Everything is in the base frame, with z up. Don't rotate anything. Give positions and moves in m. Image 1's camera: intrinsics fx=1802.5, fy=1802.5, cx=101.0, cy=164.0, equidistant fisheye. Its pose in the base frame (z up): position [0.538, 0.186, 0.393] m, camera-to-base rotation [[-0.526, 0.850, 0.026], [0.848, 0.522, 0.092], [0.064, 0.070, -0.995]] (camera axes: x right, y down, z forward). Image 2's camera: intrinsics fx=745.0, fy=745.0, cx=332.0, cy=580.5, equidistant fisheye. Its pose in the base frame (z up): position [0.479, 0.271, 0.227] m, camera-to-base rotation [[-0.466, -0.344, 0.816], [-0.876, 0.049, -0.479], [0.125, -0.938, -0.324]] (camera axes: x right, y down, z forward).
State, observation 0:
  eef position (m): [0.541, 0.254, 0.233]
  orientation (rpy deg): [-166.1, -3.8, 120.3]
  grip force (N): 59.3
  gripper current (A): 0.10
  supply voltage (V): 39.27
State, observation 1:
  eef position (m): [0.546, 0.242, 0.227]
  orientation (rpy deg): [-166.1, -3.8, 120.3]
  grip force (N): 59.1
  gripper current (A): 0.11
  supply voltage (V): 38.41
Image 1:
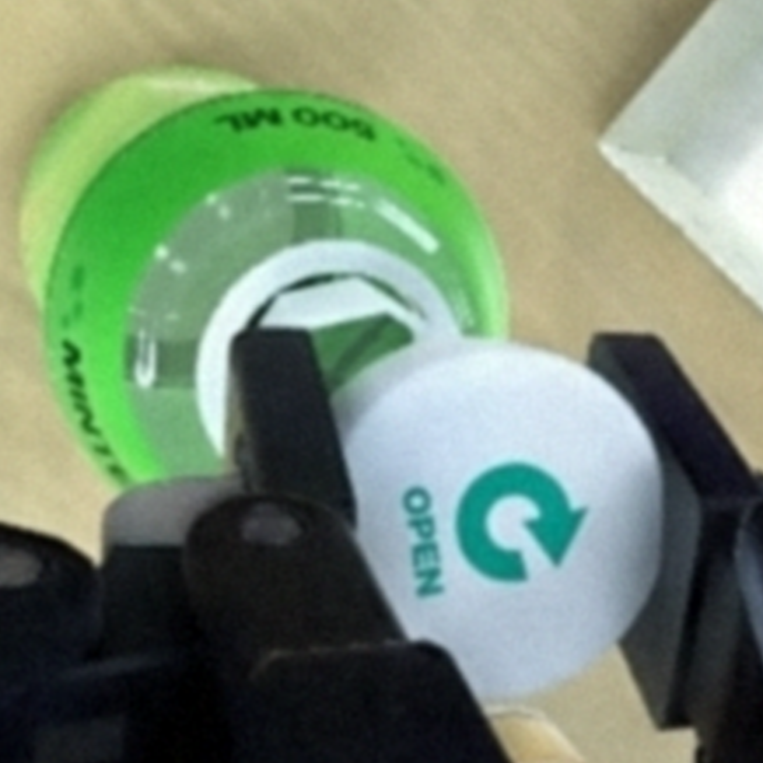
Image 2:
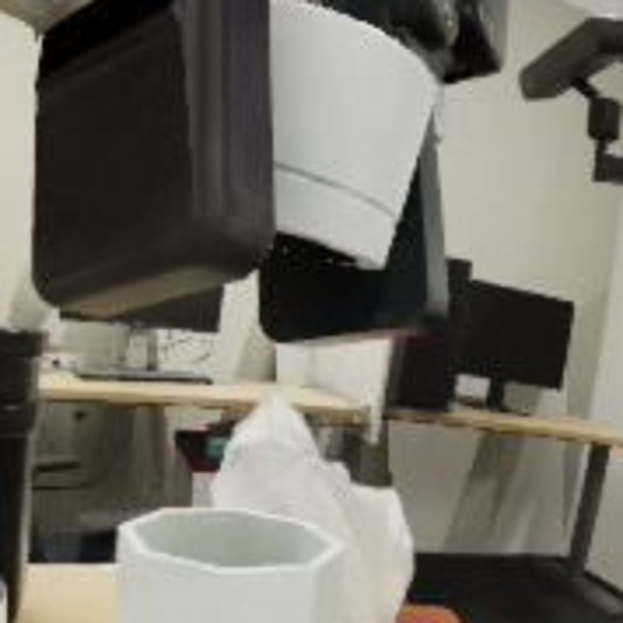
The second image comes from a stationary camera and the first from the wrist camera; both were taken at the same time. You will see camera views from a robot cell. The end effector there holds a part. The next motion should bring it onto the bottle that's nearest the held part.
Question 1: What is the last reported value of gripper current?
0.11 A
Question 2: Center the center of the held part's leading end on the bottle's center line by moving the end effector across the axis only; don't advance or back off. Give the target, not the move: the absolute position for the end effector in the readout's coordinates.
[0.545, 0.240, 0.227]
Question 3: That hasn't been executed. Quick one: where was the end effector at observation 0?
[0.541, 0.254, 0.233]
